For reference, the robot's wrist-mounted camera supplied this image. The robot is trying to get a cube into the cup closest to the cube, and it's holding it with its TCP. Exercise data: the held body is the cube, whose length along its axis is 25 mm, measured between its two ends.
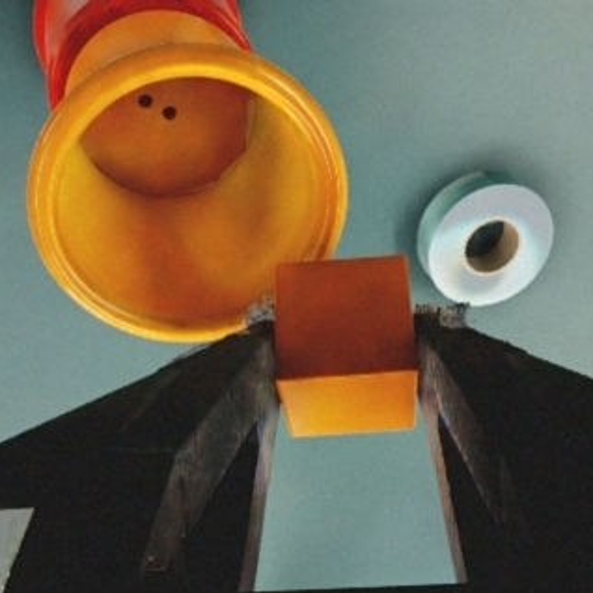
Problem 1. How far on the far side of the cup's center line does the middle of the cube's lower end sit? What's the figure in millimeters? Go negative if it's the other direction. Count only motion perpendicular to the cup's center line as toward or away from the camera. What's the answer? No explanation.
+24.8
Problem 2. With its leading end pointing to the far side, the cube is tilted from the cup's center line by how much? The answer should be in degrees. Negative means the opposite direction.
-23
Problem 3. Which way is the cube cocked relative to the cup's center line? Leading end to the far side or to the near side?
Near side
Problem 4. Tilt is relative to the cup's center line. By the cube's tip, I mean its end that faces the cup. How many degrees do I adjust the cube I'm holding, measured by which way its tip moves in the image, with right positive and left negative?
-19°
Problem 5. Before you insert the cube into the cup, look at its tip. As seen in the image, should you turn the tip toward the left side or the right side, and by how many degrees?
The left side, 19 degrees
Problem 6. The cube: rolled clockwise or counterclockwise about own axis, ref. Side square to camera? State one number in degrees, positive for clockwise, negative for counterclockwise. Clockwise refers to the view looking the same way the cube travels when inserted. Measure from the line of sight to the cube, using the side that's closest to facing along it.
-1
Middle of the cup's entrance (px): [197, 210]
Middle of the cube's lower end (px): [343, 293]
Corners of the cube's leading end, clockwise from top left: [273, 261], [406, 252], [404, 321], [288, 329]
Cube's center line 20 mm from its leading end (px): [348, 383]
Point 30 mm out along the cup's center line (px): [220, 287]
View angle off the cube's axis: 57 degrees
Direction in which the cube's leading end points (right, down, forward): [-0.05, -0.86, 0.50]
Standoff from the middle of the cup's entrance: 8.0 mm
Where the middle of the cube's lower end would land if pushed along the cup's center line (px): [333, 274]
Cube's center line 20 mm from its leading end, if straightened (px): [372, 347]
